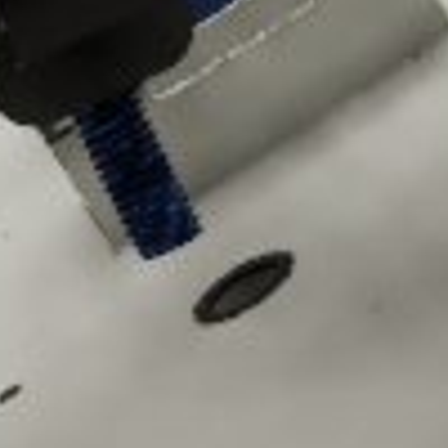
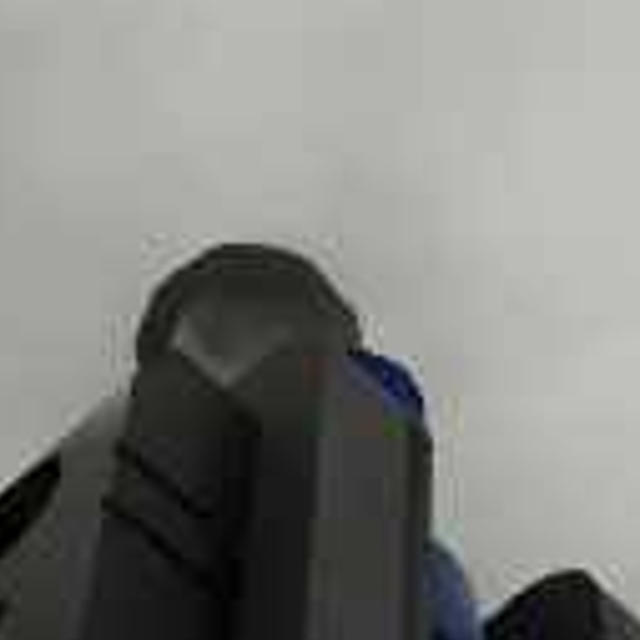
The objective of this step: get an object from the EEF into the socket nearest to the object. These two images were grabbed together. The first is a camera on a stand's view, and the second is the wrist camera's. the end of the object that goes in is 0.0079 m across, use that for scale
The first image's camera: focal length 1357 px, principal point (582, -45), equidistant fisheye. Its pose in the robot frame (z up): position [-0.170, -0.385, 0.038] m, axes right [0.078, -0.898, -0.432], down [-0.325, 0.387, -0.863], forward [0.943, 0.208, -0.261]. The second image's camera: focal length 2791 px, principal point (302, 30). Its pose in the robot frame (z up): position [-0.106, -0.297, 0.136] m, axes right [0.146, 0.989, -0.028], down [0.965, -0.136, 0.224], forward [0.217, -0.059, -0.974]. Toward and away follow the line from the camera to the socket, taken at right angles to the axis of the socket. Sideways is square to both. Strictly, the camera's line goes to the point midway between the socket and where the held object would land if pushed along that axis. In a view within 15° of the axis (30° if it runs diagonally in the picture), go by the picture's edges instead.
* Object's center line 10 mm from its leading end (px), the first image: (129, 160)
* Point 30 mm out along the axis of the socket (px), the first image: (94, 45)
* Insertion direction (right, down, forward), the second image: [0.03, -0.22, 0.97]

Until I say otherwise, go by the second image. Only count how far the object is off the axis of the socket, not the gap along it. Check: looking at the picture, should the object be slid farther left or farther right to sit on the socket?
Farther left
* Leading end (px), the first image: (171, 244)
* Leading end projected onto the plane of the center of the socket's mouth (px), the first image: (205, 295)
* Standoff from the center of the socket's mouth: 6.9 mm
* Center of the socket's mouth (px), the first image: (243, 287)
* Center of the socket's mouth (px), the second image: (249, 355)
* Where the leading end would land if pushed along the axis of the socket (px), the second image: (352, 365)
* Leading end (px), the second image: (351, 409)

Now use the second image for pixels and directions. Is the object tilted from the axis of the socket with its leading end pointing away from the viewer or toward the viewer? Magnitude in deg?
8° toward

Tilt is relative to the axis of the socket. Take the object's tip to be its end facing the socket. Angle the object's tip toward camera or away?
away
